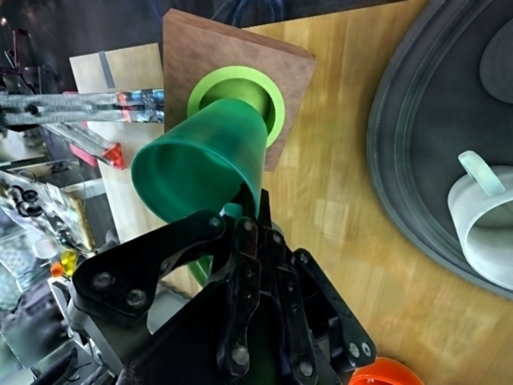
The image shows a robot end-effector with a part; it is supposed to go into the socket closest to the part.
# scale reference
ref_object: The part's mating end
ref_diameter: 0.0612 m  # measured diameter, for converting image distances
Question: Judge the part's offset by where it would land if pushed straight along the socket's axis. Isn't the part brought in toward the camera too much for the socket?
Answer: No
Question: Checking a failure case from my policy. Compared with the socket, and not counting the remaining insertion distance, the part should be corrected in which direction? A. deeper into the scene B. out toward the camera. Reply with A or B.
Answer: B
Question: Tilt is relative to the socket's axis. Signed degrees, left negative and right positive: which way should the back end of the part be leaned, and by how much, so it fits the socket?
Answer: +20.2°
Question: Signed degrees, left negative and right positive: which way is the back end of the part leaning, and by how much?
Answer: -20.2°
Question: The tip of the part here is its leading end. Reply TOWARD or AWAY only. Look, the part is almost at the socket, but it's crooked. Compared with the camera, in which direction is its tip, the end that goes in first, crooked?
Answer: AWAY
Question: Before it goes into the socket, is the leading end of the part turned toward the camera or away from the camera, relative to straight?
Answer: away
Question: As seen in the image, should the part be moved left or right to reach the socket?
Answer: Right
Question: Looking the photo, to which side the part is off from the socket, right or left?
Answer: Left
